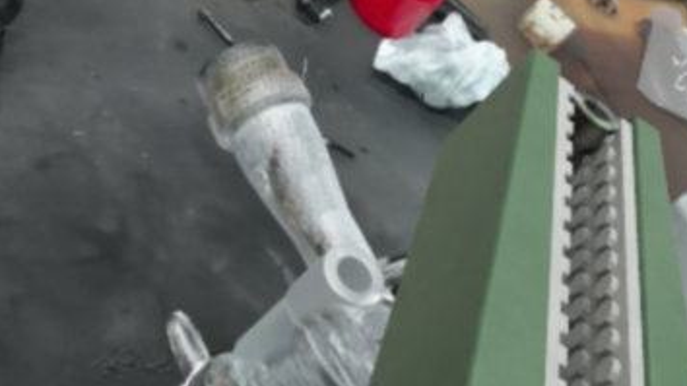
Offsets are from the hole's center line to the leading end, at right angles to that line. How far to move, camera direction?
2.7 mm toward the camera.

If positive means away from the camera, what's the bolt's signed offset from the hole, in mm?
+2.7 mm

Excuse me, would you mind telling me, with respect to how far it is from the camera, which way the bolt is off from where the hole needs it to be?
Too far from the camera

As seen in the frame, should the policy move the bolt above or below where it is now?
Above

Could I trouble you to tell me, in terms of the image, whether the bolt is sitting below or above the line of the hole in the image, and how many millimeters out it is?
Below, 8.3 mm
